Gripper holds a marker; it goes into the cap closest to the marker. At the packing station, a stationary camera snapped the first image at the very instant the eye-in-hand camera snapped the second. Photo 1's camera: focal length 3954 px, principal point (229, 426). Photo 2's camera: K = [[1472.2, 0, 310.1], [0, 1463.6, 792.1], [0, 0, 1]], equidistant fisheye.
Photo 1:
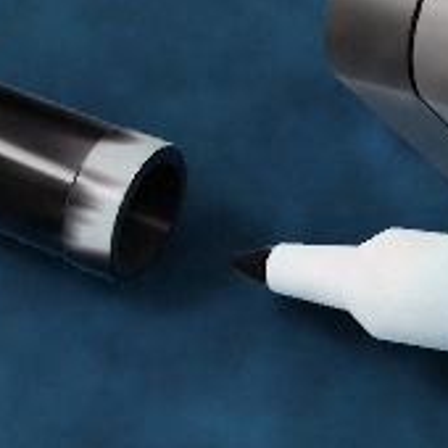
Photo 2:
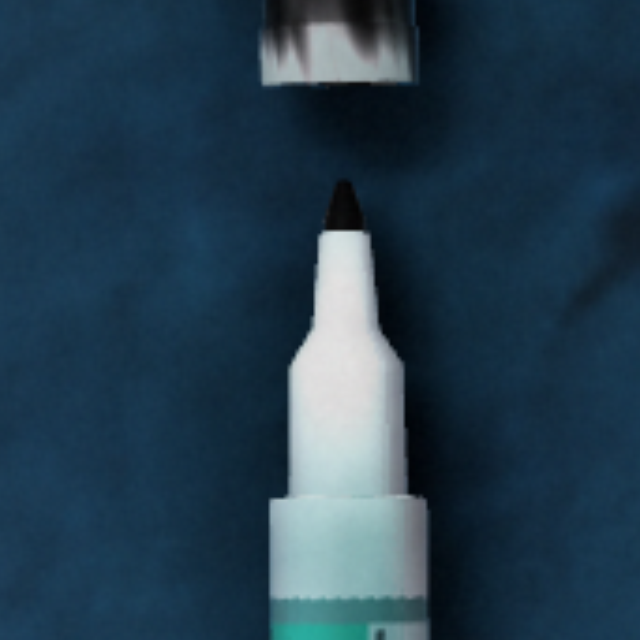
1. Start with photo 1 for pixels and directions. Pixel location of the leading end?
(235, 261)
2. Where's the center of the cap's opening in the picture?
(149, 215)
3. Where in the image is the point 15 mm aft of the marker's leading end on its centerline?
(350, 278)
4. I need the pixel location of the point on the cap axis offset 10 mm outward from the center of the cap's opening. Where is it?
(229, 247)
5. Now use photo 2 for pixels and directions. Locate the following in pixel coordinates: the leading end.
(343, 181)
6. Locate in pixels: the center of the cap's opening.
(339, 84)
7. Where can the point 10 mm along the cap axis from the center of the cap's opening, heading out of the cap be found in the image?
(341, 178)
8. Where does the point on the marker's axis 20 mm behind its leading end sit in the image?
(346, 366)
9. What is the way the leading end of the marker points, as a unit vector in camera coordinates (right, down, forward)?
[-0.01, -0.99, -0.15]
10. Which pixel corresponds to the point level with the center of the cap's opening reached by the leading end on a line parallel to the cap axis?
(341, 84)
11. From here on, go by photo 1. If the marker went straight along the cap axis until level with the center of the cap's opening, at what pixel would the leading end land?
(151, 228)
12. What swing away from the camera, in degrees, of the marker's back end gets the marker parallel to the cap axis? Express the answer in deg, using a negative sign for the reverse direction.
15
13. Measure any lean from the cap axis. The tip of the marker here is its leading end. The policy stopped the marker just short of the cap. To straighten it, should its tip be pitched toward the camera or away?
Its tip should be pitched toward the camera.
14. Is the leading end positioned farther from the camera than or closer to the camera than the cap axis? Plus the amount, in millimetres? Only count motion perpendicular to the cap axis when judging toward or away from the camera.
2 mm farther
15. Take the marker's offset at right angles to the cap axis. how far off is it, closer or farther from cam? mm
farther, 2 mm
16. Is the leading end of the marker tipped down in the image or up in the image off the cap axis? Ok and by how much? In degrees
11° down
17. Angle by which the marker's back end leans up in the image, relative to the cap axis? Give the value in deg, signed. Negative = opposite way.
11
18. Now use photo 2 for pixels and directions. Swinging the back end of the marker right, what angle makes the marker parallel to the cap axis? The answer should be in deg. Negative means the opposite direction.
0
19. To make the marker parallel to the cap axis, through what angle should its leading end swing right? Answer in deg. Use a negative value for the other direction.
0
